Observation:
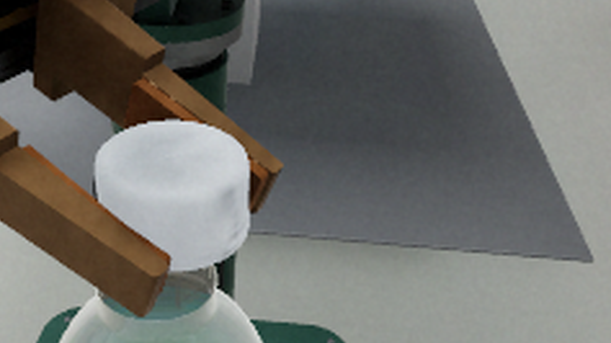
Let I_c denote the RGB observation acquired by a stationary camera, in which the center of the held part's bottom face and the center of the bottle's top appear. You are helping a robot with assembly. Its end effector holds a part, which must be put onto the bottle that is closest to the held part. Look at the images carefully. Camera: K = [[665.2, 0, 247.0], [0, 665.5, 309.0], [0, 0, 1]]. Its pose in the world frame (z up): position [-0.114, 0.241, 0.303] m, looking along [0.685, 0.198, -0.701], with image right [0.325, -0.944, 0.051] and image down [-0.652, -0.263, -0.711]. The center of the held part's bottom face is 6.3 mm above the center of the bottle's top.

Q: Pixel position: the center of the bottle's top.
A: [154, 248]
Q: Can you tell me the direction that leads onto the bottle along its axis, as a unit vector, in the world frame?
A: [0.00, 0.00, -1.00]
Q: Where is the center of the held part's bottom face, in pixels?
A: [175, 224]
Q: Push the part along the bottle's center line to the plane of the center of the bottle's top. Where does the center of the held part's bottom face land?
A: [175, 247]
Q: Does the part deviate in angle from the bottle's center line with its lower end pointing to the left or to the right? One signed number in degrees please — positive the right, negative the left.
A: +1
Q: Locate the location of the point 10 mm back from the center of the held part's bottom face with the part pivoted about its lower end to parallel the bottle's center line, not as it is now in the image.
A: [173, 183]
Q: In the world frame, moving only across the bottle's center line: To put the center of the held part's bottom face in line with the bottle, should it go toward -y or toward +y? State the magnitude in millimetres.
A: 4.0 mm +y
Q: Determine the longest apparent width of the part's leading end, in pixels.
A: 149
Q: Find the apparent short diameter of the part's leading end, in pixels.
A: 91
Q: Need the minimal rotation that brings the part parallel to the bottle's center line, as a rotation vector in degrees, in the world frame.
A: [1, 0, 0]
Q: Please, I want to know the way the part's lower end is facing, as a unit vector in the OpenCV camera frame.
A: [-0.04, 0.71, 0.70]
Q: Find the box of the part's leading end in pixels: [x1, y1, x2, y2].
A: [99, 182, 248, 273]
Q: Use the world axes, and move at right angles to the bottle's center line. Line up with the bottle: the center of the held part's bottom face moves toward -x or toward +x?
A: -x
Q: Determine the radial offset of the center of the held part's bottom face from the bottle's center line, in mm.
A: 4.4
